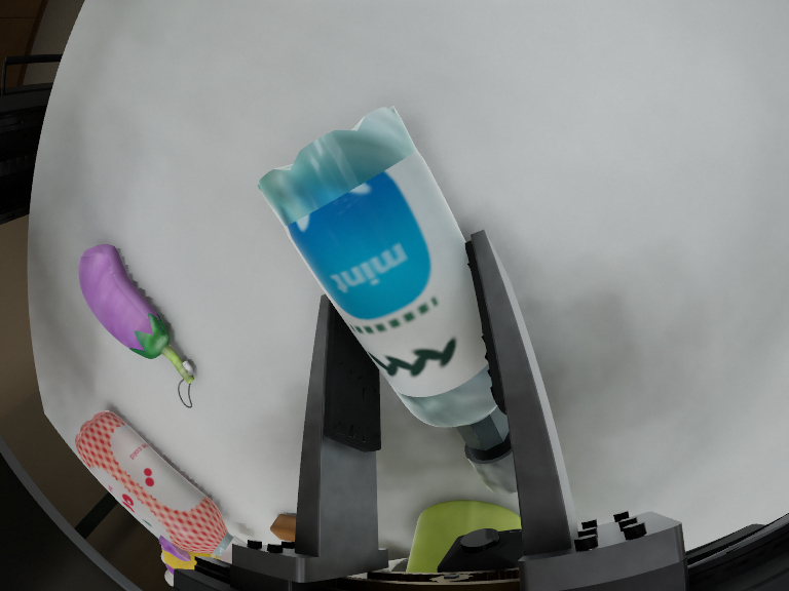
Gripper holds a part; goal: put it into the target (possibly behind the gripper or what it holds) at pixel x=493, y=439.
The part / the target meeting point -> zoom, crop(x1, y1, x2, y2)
crop(350, 280, 590, 520)
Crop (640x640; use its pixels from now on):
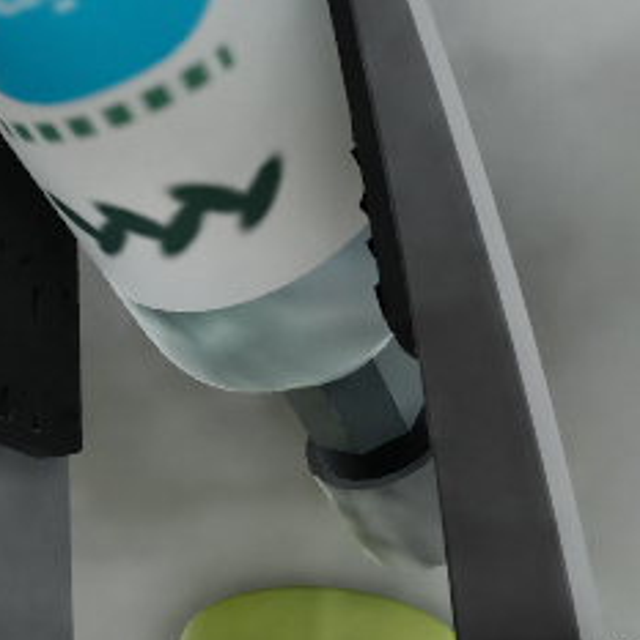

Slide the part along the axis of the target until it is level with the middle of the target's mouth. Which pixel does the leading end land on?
(377, 420)

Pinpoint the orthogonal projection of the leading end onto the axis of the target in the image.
(370, 405)

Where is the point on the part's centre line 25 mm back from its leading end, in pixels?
(304, 289)

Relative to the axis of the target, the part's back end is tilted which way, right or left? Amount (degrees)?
0°

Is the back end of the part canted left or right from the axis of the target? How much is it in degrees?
0°

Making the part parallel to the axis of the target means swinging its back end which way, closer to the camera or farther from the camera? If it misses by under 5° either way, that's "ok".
Farther

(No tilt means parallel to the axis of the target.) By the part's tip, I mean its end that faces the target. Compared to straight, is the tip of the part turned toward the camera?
No

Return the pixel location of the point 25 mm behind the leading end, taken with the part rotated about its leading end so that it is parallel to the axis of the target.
(295, 276)

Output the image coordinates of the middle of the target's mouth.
(381, 425)

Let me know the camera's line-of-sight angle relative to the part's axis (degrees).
42

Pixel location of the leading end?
(366, 400)

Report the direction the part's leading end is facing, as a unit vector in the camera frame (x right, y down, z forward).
[0.47, 0.80, 0.38]

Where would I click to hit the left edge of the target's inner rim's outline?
(318, 460)

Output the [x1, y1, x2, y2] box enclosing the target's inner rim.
[316, 373, 449, 481]

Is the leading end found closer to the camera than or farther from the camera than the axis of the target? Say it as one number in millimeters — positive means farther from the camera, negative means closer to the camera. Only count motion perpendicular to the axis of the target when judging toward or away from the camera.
2

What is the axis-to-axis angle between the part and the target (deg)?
8
